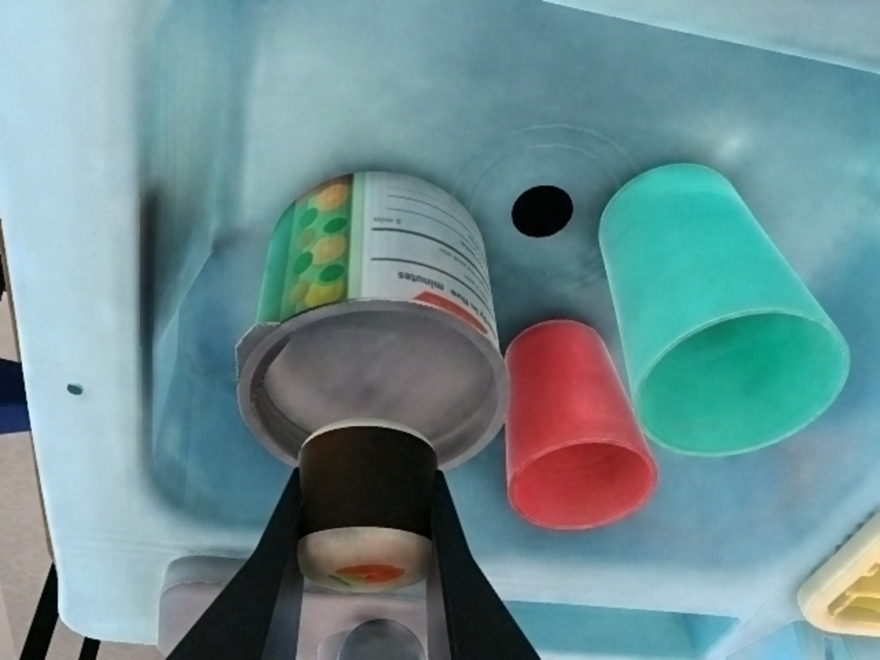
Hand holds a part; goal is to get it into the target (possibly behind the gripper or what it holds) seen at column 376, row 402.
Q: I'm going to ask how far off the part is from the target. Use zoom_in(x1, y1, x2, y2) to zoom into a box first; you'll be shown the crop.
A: zoom_in(110, 200, 570, 660)
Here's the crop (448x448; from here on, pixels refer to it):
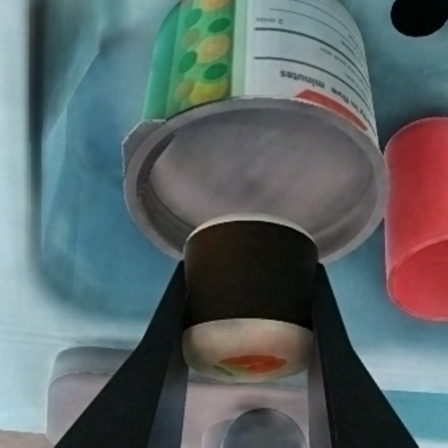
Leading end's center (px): (251, 236)
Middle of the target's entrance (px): (259, 197)
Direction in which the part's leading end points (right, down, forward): [-0.03, -0.84, 0.54]
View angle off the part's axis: 65°
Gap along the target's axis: 9.0 mm
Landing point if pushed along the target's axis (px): (252, 209)
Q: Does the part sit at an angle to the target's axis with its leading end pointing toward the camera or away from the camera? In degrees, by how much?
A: Toward, 15°
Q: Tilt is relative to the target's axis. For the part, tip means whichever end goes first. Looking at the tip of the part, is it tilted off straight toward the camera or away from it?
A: Toward
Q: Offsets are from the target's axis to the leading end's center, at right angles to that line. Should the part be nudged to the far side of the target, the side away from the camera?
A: No
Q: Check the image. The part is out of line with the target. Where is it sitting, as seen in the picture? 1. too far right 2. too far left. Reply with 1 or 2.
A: 2
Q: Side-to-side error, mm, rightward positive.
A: -1.7 mm
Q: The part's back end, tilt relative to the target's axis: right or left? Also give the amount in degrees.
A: 0°
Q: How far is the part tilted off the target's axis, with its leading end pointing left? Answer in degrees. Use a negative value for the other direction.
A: 0
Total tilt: 15°
